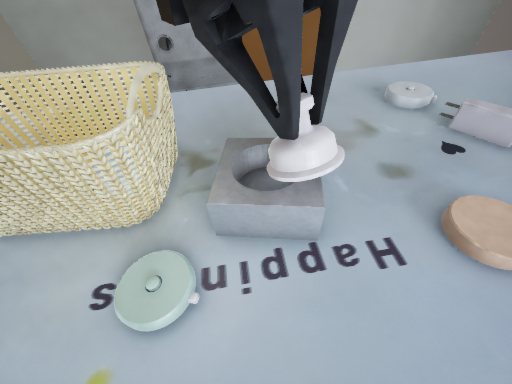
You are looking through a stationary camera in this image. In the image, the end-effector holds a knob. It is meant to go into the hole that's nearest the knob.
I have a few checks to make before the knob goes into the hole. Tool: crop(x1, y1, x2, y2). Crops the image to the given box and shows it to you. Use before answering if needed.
crop(200, 40, 450, 290)
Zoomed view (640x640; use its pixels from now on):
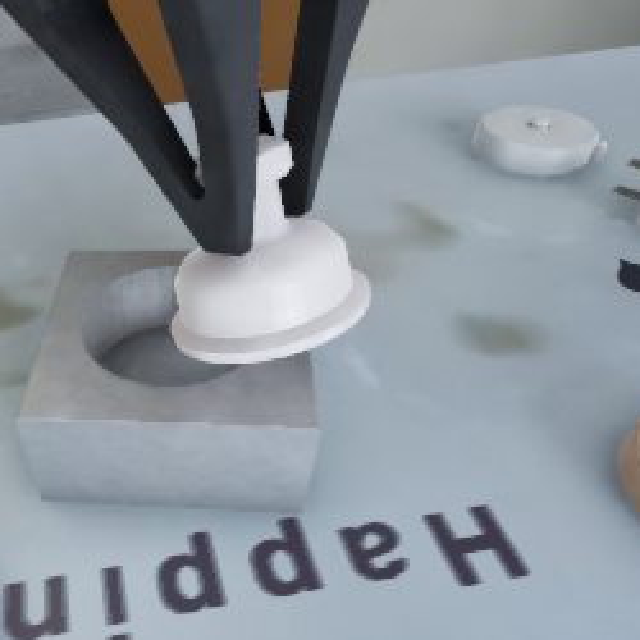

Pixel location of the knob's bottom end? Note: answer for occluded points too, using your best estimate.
(267, 313)

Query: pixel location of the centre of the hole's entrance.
(171, 320)

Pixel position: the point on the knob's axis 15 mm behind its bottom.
(256, 261)

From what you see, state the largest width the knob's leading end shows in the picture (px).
201 px

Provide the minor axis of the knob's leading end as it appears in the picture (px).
80 px

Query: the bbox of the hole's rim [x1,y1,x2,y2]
[79, 266, 264, 386]

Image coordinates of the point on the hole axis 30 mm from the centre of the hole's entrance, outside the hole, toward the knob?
(168, 235)

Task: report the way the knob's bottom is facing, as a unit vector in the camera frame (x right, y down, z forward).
[0.29, 0.84, 0.47]

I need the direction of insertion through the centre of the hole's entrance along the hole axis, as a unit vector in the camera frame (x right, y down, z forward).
[0.06, 0.69, 0.72]

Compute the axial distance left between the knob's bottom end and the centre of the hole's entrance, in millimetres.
15.0 mm

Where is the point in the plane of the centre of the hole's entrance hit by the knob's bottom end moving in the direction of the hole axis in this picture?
(262, 354)

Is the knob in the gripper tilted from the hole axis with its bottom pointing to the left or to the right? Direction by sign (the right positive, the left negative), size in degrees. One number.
+15.4

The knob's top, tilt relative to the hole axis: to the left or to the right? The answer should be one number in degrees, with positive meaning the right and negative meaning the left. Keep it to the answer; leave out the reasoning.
-15.4

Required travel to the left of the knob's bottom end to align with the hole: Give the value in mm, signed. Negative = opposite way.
+27.5

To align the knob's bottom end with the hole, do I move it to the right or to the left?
left

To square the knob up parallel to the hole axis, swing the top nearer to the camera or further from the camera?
nearer

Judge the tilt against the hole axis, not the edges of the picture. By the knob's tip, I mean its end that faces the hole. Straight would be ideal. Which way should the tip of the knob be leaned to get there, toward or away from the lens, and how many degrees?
Away from the lens, 15.5°

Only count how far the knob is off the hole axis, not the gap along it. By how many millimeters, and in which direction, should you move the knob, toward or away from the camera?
14.3 mm away from the camera

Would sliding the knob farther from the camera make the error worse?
No
